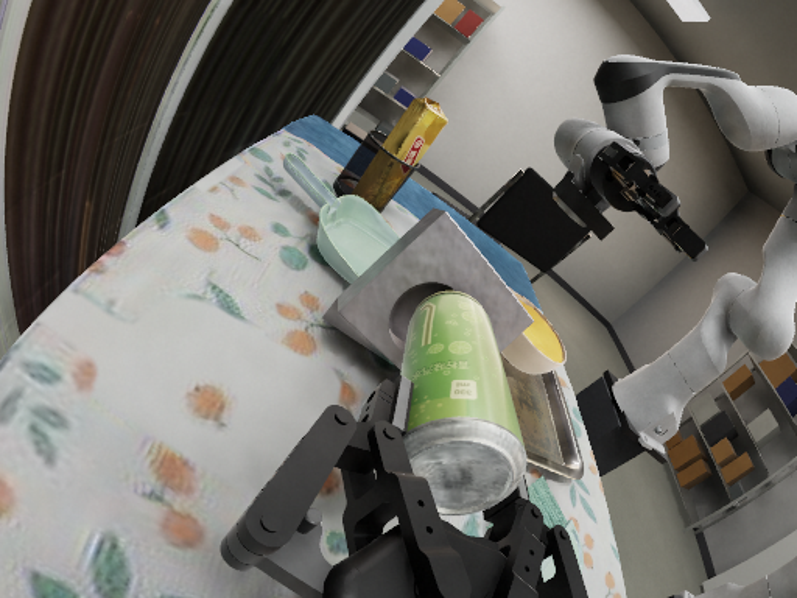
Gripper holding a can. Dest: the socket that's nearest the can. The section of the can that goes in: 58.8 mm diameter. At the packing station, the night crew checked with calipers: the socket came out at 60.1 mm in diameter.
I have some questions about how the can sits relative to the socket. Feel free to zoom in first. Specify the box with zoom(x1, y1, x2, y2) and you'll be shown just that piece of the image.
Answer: zoom(330, 250, 640, 560)
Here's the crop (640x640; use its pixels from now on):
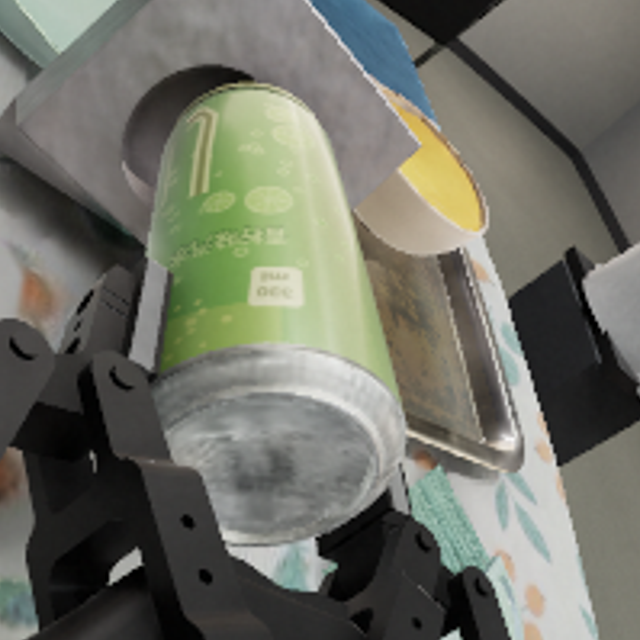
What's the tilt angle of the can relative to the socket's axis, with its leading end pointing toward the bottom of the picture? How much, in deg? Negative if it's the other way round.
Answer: -3
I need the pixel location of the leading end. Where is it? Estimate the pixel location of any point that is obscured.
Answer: [246, 157]
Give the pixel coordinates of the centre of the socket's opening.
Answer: [205, 147]
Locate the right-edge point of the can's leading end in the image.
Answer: [325, 160]
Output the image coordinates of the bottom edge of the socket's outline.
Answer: [202, 222]
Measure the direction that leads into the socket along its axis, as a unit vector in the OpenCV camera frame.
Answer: [-0.15, -0.30, 0.94]
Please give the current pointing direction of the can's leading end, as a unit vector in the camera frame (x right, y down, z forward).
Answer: [0.10, -0.36, 0.93]
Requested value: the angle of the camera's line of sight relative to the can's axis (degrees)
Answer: 25 deg
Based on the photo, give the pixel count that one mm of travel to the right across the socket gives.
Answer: 2.7
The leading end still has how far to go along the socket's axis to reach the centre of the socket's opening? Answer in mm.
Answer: Hard to tell at this size: about 0 to 20 mm. A closer look would settle it.
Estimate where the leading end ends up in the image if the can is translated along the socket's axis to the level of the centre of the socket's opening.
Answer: [239, 147]
